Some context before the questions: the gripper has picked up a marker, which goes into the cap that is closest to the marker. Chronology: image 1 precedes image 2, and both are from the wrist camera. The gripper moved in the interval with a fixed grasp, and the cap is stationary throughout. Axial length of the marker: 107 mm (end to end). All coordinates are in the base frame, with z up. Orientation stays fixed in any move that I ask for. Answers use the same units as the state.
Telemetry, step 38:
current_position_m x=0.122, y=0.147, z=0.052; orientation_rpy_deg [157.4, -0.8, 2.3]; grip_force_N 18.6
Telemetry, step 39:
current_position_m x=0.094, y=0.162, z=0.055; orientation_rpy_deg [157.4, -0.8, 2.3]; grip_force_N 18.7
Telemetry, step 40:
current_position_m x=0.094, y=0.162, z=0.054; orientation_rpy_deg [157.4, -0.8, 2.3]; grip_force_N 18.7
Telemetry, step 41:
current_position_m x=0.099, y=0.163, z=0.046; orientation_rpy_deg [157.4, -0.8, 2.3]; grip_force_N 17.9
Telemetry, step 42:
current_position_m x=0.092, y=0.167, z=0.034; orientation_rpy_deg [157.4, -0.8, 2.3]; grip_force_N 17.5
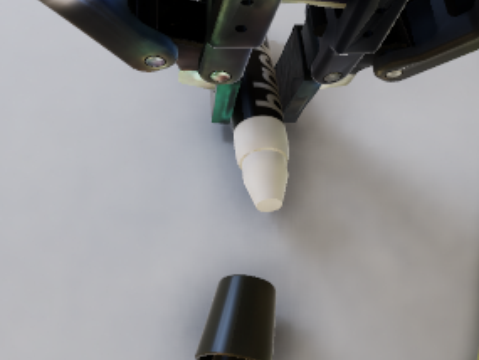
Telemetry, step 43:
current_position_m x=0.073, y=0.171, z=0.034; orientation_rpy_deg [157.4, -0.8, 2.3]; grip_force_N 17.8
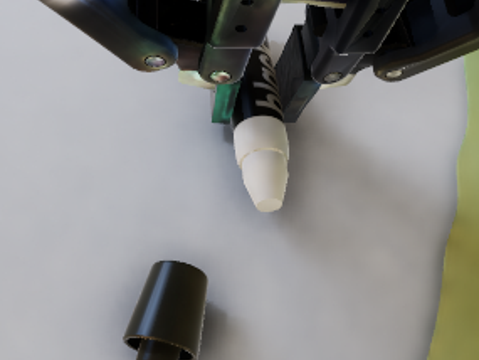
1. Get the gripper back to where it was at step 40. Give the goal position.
x=0.094, y=0.162, z=0.054
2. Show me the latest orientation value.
[157.4, -0.8, 2.3]
